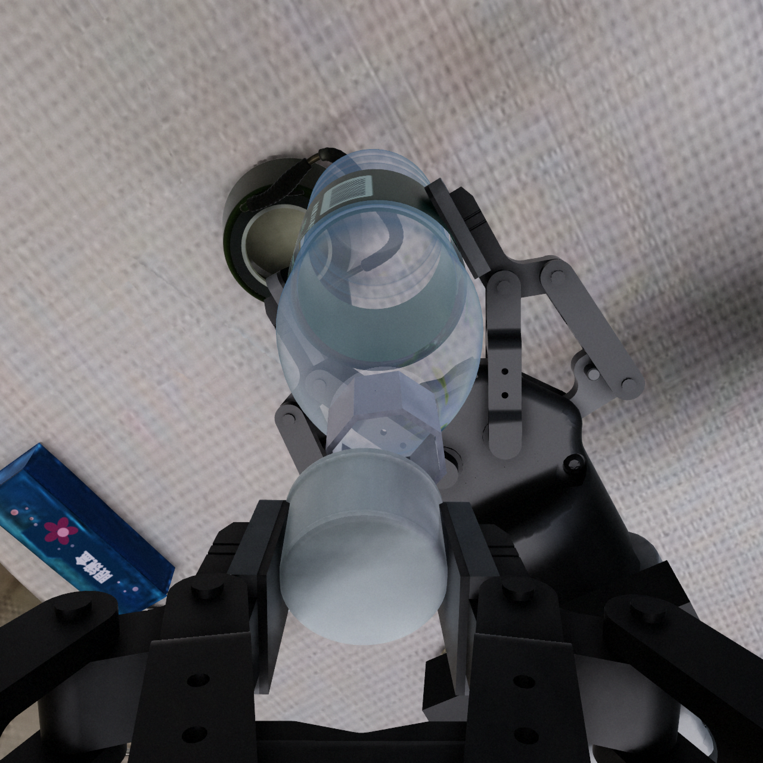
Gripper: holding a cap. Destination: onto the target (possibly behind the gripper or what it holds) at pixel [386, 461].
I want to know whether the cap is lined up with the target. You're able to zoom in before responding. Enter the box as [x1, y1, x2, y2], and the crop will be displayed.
[210, 360, 490, 640]
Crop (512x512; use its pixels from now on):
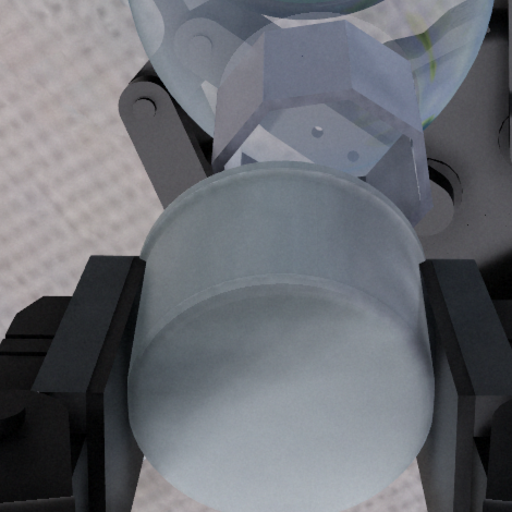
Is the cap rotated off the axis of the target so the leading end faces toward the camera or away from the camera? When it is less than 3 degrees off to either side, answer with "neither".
neither
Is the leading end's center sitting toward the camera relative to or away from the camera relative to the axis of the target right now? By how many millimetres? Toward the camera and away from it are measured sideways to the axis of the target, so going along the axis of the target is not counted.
Away, 8.6 mm
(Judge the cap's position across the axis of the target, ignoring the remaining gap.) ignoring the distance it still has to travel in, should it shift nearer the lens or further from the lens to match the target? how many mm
nearer the lens, 8.6 mm
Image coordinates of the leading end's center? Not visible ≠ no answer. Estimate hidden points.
(282, 284)
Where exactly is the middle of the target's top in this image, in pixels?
(323, 186)
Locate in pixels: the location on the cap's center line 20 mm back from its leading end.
(281, 400)
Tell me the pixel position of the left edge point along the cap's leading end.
(136, 287)
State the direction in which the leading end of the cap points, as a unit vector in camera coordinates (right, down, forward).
[-0.01, -0.43, 0.90]
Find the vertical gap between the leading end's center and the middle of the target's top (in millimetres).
7.5 mm
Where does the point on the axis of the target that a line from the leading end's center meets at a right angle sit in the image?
(325, 223)
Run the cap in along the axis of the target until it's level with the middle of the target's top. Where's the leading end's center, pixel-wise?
(282, 245)
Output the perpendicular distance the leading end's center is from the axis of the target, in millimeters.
10.0 mm
